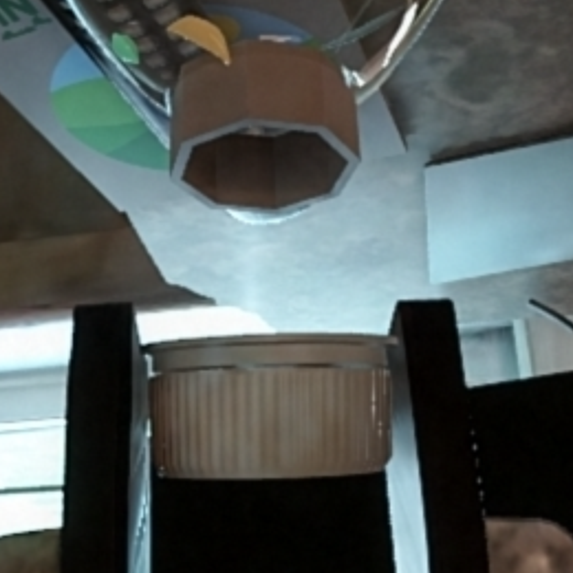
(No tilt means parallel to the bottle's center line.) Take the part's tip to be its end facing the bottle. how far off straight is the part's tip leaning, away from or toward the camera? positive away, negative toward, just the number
-17°
